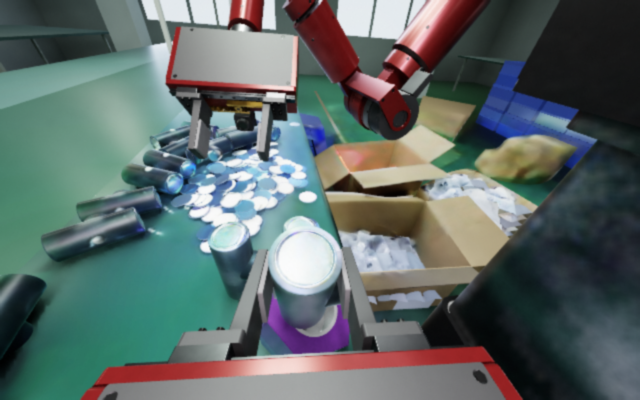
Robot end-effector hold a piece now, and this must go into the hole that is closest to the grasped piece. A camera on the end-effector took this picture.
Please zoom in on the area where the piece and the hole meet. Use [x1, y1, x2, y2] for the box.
[230, 180, 430, 380]
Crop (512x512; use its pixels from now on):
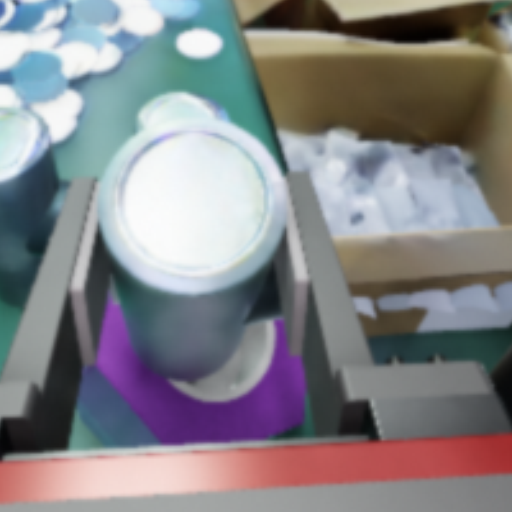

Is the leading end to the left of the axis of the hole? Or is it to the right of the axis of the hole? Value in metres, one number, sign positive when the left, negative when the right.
0.014

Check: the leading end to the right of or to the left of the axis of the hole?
Left

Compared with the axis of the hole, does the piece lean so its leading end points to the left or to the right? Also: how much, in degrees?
Right, 14 degrees

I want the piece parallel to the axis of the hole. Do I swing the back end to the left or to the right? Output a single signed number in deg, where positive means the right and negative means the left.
14

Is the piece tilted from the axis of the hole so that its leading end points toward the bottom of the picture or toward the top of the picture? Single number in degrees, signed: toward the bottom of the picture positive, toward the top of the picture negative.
-3
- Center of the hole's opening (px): x=213, y=324
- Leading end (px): x=186, y=314
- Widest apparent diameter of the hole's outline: 126 px
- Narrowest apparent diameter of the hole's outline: 110 px
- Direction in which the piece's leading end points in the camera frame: [-0.08, 0.63, 0.77]
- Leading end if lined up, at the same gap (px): x=220, y=316
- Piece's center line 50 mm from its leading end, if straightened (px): x=226, y=268
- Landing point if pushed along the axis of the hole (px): x=179, y=322
